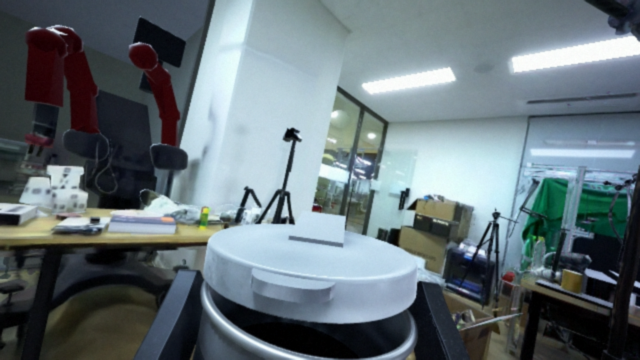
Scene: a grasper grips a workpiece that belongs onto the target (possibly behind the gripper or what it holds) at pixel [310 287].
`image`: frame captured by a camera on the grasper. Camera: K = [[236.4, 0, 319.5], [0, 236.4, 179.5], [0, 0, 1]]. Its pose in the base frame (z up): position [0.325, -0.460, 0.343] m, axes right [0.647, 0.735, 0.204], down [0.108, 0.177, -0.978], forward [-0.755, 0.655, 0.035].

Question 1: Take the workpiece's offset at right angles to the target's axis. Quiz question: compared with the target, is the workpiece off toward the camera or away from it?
Away from it

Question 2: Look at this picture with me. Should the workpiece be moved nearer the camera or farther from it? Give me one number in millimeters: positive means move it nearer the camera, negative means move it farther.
+7 mm

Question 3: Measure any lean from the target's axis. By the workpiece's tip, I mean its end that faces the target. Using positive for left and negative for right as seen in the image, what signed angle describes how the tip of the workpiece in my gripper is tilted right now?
-5°

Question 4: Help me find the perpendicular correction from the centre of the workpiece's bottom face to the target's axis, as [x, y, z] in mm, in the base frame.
[6.1, -3.8, 0.0]

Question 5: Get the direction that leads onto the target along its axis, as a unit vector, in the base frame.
[0.00, 0.00, -1.00]

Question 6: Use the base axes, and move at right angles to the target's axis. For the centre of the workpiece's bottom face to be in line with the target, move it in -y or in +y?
-y

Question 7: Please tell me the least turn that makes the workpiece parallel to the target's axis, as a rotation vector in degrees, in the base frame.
[-4, 4, 0]

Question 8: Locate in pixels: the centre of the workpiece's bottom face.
[311, 270]

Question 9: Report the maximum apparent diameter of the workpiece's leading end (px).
214

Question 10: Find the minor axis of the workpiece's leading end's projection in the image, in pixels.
79

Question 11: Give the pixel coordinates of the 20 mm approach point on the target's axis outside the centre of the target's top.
[320, 239]

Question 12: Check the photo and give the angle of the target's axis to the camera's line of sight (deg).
68

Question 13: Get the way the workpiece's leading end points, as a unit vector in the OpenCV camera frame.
[-0.12, 0.99, -0.04]

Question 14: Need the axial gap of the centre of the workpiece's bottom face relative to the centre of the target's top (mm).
4

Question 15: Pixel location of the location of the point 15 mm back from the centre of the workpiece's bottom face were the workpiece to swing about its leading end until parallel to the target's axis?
[317, 236]

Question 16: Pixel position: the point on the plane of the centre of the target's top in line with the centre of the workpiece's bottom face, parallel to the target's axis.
[308, 280]
